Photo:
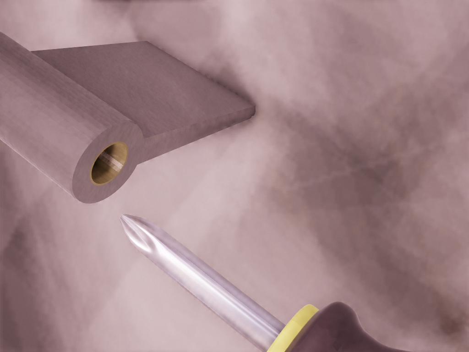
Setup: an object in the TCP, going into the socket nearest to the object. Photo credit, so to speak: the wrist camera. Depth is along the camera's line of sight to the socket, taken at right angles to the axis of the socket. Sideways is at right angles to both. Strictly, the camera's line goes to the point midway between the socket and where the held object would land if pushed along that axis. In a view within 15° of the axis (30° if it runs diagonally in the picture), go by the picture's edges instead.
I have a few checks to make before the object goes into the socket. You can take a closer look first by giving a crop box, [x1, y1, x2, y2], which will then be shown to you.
[50, 130, 240, 320]
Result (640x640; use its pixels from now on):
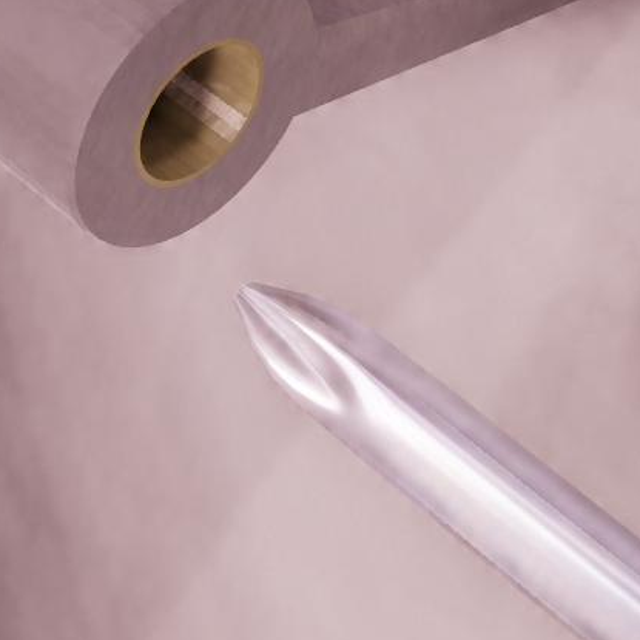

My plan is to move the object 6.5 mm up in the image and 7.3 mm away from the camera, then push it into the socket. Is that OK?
Not yet. That move goes the wrong way. Move the object 6.5 mm up in the image and 7.3 mm towards the camera. Then push it straight in.

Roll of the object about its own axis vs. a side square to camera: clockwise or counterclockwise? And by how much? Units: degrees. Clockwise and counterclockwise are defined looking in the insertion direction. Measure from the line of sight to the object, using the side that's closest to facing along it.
Counterclockwise, 27°
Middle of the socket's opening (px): (201, 113)
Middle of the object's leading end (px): (243, 291)
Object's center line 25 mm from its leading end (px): (568, 555)
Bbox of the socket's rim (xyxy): [139, 44, 258, 180]
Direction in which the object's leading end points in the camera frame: [-0.76, -0.53, 0.37]
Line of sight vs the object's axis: 62°
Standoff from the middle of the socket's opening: 5.1 mm
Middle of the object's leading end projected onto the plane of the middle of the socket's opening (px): (183, 244)
